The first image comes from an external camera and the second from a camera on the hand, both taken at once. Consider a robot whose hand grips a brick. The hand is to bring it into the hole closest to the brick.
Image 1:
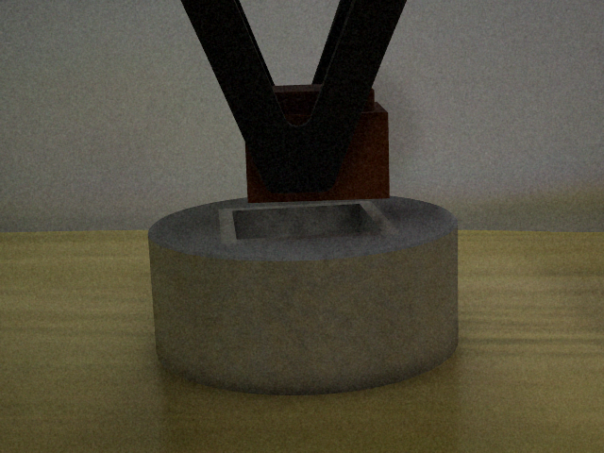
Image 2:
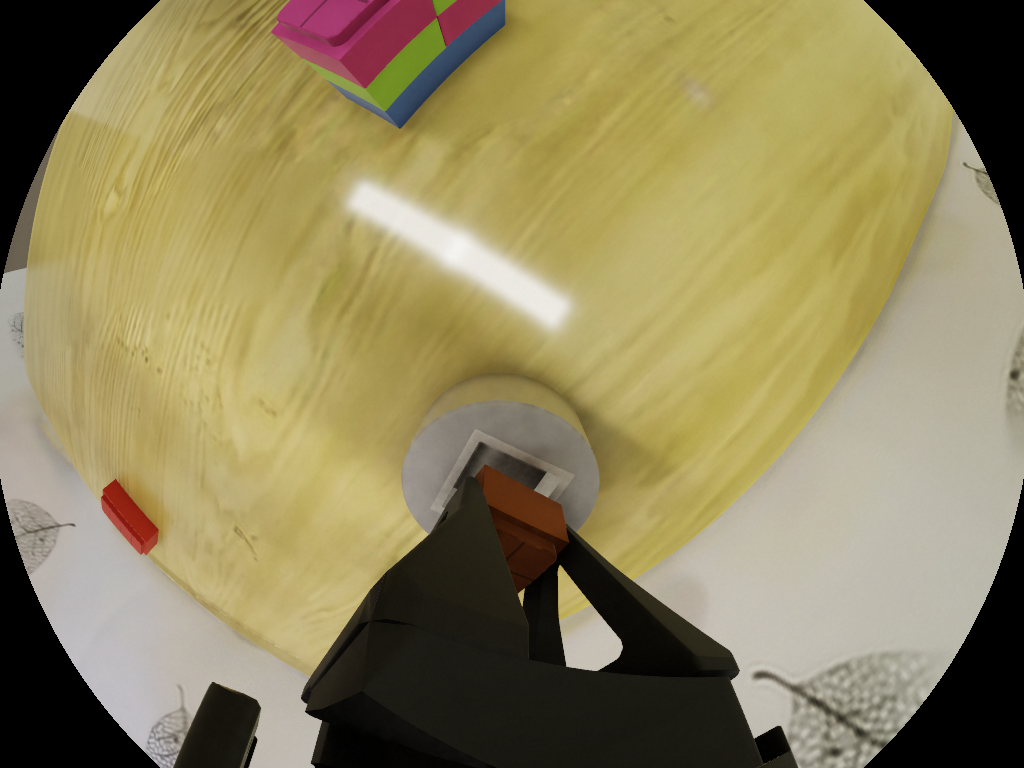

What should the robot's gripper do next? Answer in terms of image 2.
Twist the brick 6 degrees anticlockwise, as seen from its rear end. Shift the brick 0.44 cm nearer to the camera. Then guide it straight in.
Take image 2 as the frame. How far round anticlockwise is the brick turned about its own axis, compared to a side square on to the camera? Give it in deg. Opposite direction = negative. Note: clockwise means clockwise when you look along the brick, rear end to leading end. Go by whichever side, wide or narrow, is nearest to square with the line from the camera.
-33
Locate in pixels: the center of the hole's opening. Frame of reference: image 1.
[302, 220]
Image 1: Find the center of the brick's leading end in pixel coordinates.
[317, 189]
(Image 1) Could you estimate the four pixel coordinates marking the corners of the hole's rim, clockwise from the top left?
[232, 210], [359, 203], [382, 231], [236, 239]
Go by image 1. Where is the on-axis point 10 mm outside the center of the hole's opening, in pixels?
[301, 178]
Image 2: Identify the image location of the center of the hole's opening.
[500, 494]
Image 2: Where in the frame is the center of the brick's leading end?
[499, 515]
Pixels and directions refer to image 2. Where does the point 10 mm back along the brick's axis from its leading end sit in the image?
[498, 534]
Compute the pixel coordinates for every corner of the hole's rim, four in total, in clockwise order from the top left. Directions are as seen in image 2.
[479, 440], [562, 478], [517, 537], [441, 506]
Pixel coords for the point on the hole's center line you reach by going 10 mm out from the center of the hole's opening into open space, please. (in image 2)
[499, 511]
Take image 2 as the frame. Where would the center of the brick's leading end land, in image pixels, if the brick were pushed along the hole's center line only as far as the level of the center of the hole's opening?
[499, 503]
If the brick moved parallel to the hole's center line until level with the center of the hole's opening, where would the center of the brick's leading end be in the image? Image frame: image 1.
[318, 217]
